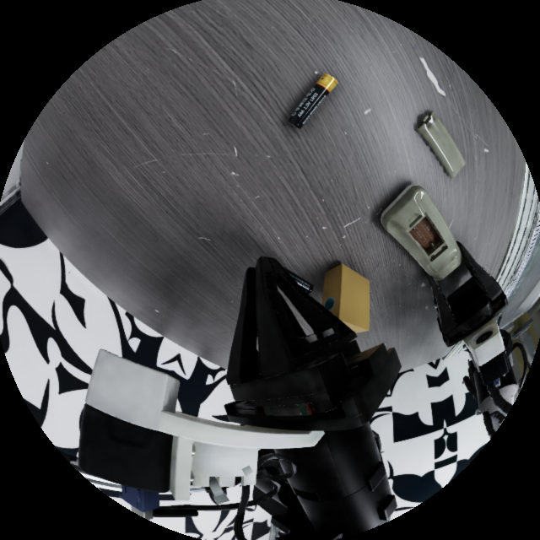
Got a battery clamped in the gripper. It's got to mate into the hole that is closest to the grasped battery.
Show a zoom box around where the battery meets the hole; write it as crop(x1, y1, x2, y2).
crop(270, 250, 370, 350)
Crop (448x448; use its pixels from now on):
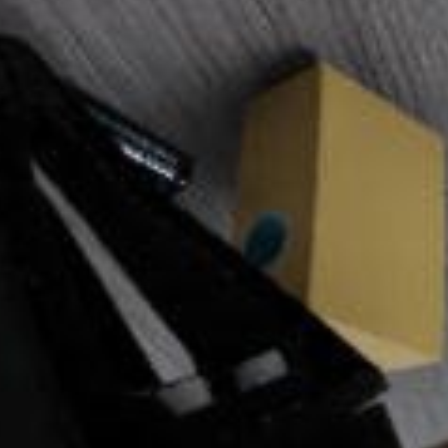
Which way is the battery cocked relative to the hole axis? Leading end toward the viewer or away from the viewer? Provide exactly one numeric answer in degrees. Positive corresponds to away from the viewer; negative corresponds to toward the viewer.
5.6
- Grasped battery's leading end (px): (177, 175)
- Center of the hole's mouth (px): (264, 242)
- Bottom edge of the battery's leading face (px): (164, 199)
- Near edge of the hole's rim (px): (281, 250)
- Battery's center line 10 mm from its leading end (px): (139, 154)
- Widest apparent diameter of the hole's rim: 59 px
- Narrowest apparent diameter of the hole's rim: 36 px
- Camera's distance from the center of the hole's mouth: 18.1 cm
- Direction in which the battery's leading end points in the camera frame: [0.80, 0.45, 0.40]
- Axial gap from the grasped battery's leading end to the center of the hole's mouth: 26.7 mm
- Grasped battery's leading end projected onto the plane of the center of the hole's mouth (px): (276, 221)
